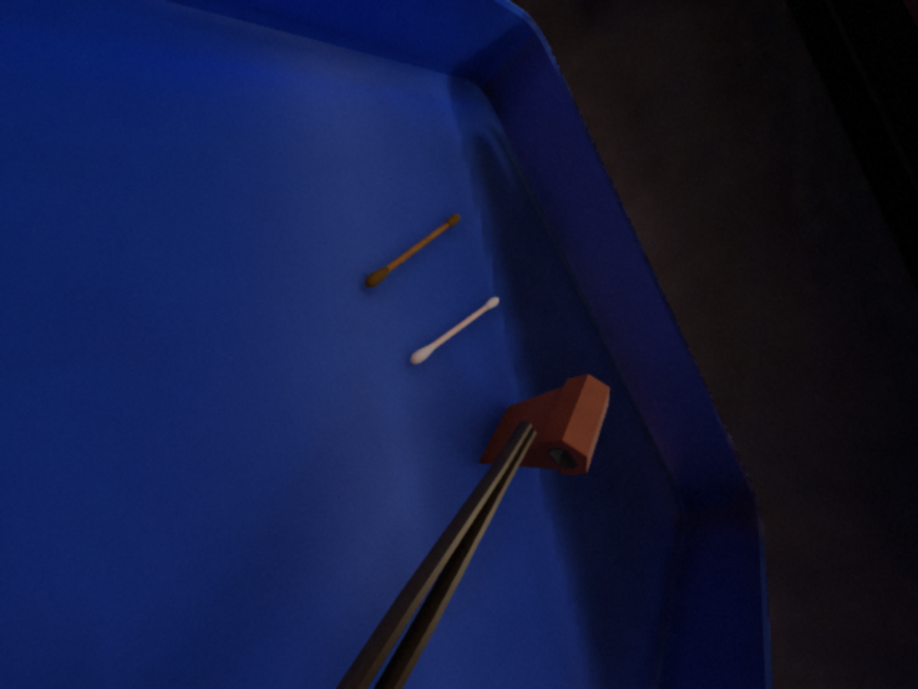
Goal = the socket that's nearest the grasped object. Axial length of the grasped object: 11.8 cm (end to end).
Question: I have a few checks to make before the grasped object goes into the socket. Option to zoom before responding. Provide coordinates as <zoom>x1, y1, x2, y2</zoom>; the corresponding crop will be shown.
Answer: <zoom>440, 340, 670, 570</zoom>
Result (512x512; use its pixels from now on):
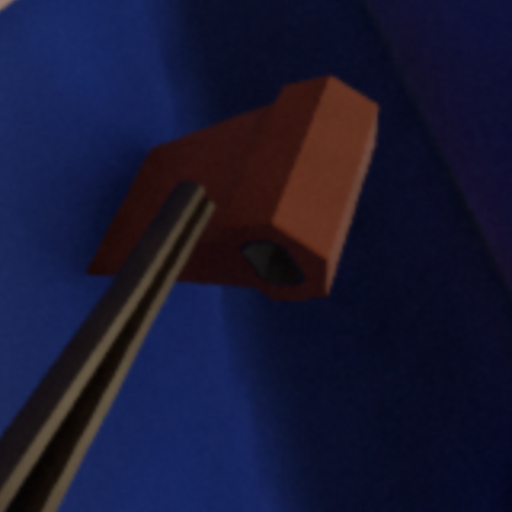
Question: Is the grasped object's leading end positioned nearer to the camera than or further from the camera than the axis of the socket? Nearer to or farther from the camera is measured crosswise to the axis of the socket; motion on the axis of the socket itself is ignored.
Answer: nearer
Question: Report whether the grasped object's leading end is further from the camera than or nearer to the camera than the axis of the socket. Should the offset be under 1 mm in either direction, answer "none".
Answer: nearer
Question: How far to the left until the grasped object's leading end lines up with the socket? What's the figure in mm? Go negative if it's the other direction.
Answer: -13.6
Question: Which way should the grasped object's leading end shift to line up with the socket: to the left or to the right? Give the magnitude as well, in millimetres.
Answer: 13.6 mm right
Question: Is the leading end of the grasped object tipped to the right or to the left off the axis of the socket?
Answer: right
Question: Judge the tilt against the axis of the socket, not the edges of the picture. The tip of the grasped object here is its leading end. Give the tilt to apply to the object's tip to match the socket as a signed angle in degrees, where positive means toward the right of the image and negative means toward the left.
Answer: -4°
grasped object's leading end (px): (195,196)
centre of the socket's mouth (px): (272,263)
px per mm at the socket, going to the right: 7.0
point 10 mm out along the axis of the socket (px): (251,316)
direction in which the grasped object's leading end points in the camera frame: [0.54, -0.55, 0.64]
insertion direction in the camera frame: [0.48, -0.58, 0.66]
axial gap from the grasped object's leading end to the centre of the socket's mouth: 6.0 mm
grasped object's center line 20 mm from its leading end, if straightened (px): (138,311)
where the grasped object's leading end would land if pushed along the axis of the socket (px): (209,166)
